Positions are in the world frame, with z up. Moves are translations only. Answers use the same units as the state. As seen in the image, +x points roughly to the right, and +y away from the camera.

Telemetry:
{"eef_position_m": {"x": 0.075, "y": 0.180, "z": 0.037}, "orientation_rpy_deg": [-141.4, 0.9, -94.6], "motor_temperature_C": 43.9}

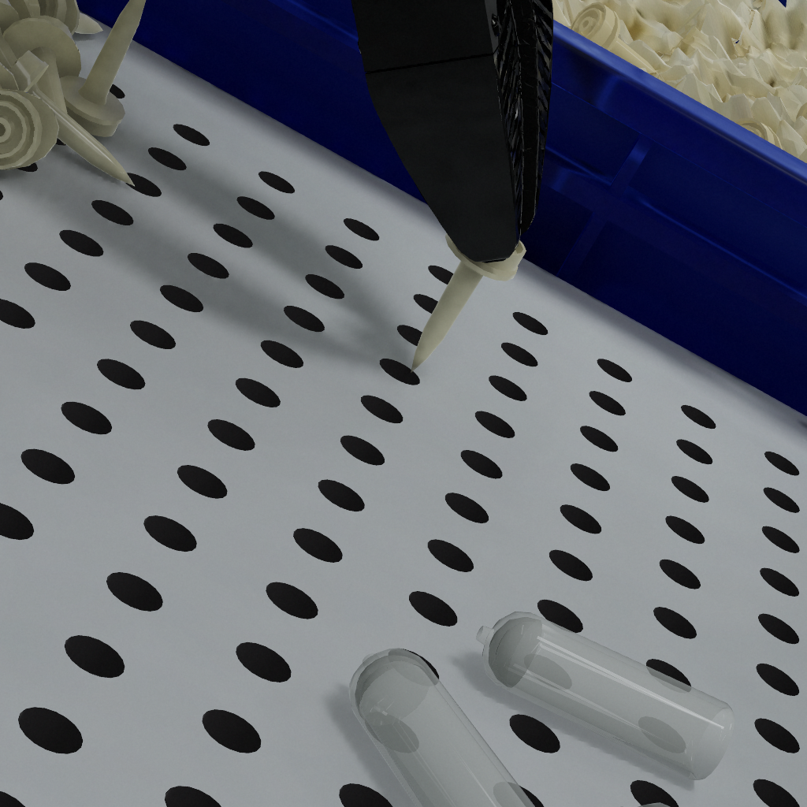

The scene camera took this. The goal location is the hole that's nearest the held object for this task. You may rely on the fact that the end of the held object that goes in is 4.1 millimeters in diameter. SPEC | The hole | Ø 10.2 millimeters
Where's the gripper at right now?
{"x": 0.075, "y": 0.180, "z": 0.037}
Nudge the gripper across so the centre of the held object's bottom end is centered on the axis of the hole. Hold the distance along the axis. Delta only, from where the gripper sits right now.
{"x": -0.002, "y": -0.002, "z": 0.000}
